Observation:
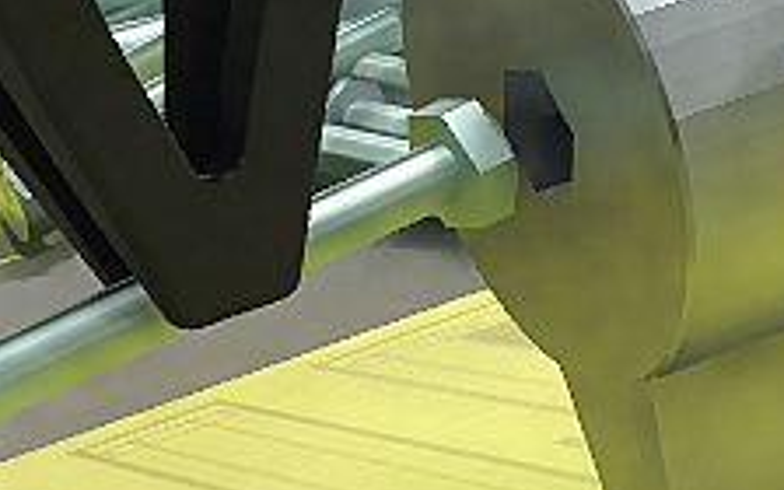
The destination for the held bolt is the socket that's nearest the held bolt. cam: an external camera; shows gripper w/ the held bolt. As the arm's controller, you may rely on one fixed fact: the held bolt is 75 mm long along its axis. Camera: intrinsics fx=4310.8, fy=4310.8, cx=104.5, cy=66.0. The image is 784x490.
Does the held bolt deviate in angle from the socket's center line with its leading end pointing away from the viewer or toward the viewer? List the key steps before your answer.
If it were straight, the held bolt would be seen about 64° from end-on
It's seen about 62° from end-on
Its back end leans 64 - 62 = 2° toward the viewer, so its leading end points away from the viewer
=> Away
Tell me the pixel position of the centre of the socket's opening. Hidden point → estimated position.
[537, 132]
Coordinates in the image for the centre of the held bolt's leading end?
[483, 153]
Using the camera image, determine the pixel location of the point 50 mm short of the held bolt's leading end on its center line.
[93, 334]
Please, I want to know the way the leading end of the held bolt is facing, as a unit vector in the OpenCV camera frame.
[0.84, -0.36, 0.40]
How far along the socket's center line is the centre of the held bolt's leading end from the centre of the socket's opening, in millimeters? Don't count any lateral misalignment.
6.6 mm
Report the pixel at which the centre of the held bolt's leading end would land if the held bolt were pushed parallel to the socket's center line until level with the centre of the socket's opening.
[535, 135]
